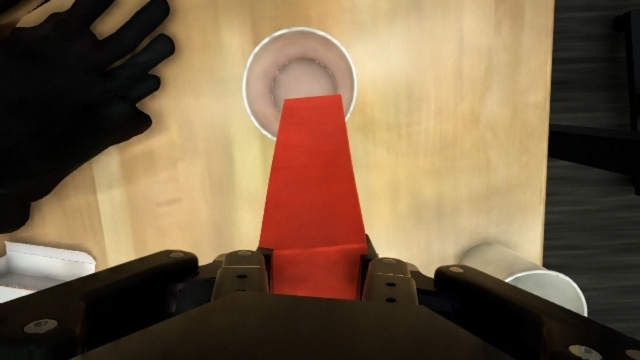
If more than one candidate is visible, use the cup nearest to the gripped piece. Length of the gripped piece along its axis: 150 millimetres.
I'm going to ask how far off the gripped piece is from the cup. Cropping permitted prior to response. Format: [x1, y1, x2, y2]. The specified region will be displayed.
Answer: [210, 0, 490, 280]
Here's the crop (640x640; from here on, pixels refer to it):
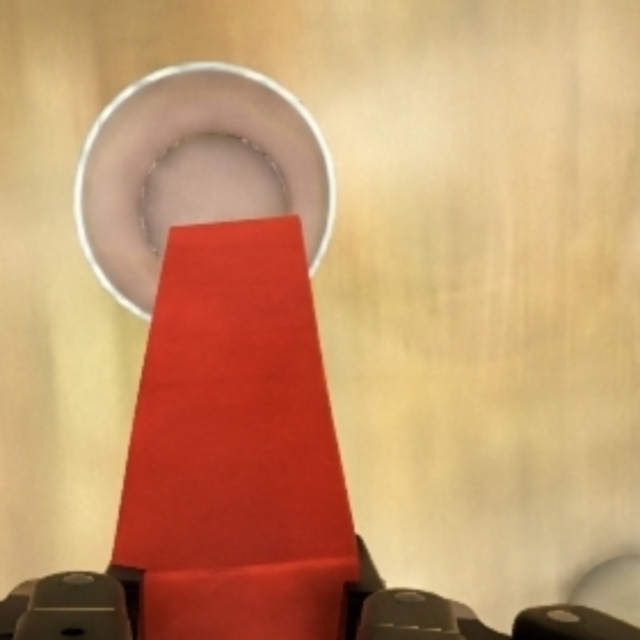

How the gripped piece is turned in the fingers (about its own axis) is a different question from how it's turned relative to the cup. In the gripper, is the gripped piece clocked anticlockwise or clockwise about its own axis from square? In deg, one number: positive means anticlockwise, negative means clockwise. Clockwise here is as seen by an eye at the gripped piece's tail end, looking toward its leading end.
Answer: 8

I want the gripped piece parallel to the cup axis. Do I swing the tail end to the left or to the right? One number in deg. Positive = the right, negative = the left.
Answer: -1

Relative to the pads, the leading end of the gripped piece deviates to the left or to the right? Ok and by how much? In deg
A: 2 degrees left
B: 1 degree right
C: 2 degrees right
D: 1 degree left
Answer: A

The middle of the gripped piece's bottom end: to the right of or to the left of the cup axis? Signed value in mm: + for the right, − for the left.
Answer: 10

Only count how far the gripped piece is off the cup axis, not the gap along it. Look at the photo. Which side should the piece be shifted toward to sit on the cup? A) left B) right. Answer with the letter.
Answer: A

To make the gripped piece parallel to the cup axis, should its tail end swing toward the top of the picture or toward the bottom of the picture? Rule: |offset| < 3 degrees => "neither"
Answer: up

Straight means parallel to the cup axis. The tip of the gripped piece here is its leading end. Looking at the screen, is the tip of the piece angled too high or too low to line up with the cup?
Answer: Too high

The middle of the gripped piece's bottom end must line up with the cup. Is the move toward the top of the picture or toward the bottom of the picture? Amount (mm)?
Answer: up, 22 mm

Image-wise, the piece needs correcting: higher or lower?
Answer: Higher
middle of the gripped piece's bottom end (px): [240, 278]
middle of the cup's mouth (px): [205, 201]
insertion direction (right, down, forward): [0.00, -0.19, 0.98]
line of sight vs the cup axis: 3 degrees

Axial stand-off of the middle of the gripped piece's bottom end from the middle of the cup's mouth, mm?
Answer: Hard to tell when looking along the axis: about 0 to 17 mm. A look from the side would help.
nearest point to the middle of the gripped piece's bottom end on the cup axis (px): [204, 200]
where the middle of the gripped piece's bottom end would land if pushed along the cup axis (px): [240, 277]
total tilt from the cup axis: 20 degrees
